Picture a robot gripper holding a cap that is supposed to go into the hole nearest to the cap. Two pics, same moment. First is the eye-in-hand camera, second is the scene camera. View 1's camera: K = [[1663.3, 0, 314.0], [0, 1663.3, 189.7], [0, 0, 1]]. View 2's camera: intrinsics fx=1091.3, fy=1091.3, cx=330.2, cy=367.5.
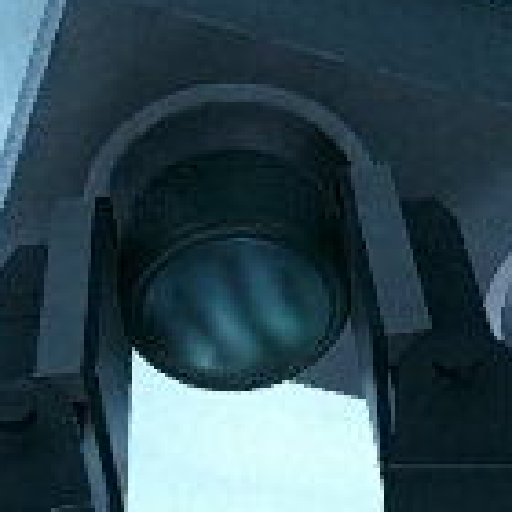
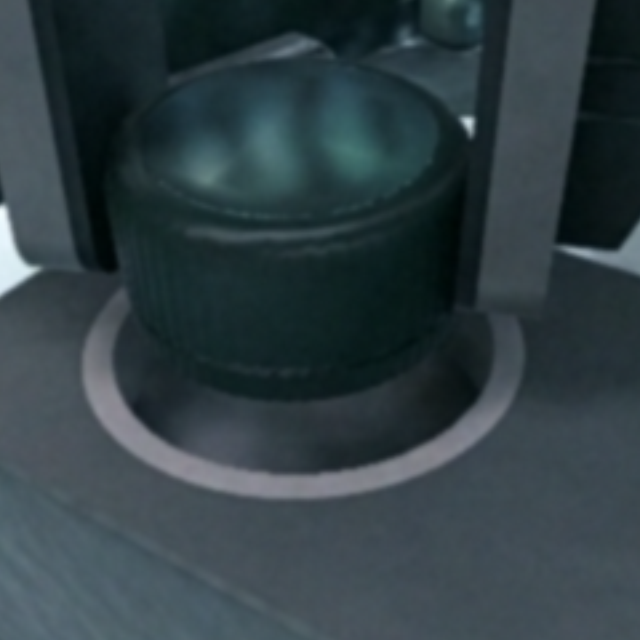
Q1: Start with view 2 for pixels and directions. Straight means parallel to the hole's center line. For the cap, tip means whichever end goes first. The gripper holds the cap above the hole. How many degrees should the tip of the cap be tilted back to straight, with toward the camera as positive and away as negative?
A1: +3°
